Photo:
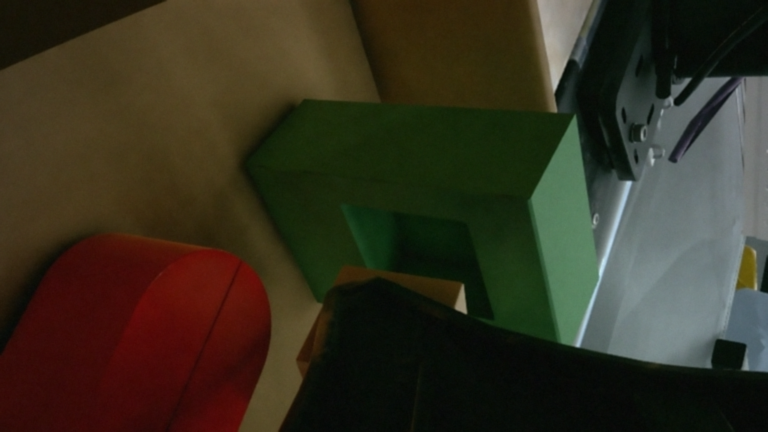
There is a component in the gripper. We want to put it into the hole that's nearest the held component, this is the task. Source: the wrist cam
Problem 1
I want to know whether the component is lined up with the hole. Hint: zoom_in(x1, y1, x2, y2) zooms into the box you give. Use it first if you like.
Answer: zoom_in(210, 72, 570, 432)
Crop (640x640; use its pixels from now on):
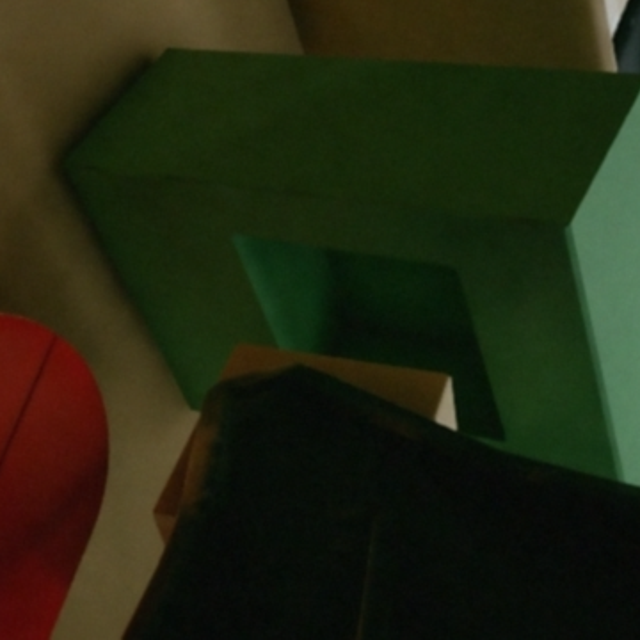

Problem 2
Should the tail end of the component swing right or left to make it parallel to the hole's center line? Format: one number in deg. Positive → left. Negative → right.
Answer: +7.3

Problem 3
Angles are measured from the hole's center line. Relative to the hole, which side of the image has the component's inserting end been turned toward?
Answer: Left

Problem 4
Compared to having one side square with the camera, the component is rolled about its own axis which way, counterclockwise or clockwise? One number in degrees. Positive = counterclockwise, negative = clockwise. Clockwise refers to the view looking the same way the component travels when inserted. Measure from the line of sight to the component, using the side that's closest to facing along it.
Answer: +20.7

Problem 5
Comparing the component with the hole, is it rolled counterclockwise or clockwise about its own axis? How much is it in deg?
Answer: 7.8 deg clockwise

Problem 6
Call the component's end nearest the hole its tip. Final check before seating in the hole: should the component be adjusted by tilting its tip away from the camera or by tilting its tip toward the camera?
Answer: It should be adjusted by tilting its tip 6.4° toward the camera.

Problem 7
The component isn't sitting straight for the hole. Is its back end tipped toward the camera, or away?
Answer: Toward

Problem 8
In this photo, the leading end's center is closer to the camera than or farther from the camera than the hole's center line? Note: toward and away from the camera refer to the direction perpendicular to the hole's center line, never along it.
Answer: Farther

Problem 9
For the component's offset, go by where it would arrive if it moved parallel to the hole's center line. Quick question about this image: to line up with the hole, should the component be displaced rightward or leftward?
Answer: It should be displaced leftward.

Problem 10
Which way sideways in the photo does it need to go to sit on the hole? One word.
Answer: left

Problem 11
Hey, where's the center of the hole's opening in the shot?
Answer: (369, 339)

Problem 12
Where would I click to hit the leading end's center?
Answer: (355, 428)

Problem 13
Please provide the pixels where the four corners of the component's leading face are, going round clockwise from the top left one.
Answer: (236, 339), (452, 371), (468, 511), (272, 475)

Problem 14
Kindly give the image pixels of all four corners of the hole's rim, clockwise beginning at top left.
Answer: (230, 234), (456, 267), (507, 443), (300, 397)

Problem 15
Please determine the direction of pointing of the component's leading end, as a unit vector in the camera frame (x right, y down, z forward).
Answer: [0.32, -0.67, 0.67]

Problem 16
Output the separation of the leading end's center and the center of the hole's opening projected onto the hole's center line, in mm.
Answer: 13

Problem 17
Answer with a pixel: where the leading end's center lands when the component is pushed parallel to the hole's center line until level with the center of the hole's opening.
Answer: (392, 364)
